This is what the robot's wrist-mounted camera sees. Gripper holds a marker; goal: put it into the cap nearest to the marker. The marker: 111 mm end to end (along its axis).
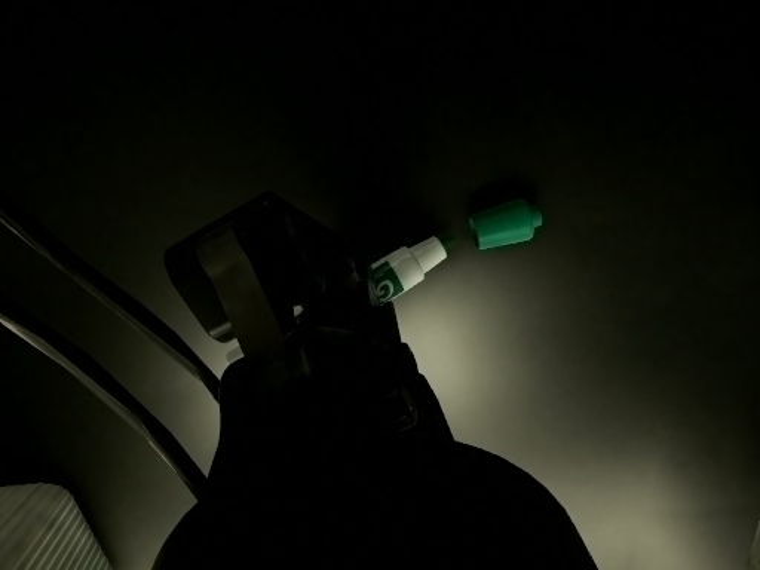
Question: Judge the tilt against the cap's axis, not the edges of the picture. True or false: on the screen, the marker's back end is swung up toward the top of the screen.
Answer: False

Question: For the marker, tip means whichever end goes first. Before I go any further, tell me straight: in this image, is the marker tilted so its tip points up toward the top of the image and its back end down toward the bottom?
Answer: Yes

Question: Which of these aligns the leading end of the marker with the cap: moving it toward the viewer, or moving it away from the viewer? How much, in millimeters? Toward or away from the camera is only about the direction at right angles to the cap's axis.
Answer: Can't tell exactly from this view: probably between 11.0 mm toward and 7.0 mm away. I'd look again from closer, or from another side.

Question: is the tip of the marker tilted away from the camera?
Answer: yes

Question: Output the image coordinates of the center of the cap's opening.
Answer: (474, 232)

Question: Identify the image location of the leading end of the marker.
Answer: (453, 238)

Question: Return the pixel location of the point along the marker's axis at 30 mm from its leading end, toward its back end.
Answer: (396, 273)

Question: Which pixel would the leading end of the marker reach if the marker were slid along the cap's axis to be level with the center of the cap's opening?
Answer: (473, 233)

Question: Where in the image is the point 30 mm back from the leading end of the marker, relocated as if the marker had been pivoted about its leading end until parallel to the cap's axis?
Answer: (389, 255)

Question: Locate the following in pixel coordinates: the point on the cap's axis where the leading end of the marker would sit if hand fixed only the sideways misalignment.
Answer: (453, 238)
